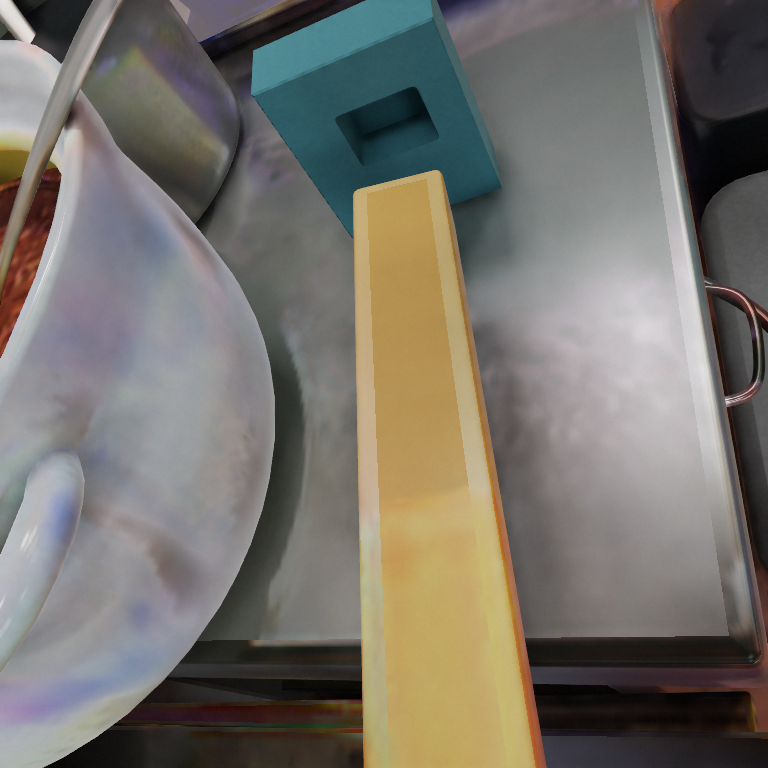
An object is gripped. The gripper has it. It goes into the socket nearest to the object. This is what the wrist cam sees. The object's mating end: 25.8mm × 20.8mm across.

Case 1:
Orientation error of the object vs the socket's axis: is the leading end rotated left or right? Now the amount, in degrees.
0.1° right
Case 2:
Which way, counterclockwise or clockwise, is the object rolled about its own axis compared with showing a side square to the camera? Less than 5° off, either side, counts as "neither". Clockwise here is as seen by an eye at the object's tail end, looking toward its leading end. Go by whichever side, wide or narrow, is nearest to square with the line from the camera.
counterclockwise
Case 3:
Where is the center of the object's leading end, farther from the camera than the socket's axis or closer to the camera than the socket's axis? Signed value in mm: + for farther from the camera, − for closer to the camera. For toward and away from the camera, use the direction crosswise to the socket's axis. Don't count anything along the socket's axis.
0
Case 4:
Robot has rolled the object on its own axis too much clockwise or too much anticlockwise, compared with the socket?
clockwise
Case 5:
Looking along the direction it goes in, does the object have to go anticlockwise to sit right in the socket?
Yes
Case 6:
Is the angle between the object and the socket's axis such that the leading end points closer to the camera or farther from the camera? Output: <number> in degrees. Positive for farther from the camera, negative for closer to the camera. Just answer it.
10.7
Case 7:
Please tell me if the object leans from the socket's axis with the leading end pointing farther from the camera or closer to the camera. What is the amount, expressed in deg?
10.7° farther
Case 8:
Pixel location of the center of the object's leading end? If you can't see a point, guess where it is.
[404, 207]
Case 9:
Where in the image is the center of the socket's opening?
[387, 128]
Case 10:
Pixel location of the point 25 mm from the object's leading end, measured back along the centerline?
[409, 262]
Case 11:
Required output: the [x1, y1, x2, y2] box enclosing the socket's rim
[333, 84, 440, 167]
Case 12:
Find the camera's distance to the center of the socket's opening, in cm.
24.7 cm
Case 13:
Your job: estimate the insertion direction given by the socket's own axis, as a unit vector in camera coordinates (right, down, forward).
[-0.06, -0.86, 0.51]
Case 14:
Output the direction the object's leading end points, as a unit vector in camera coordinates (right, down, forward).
[-0.04, -0.75, 0.66]
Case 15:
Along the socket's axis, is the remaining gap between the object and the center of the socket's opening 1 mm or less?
no
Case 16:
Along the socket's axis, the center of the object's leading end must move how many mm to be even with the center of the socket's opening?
34 mm
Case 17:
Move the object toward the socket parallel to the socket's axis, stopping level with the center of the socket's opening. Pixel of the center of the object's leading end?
[396, 127]
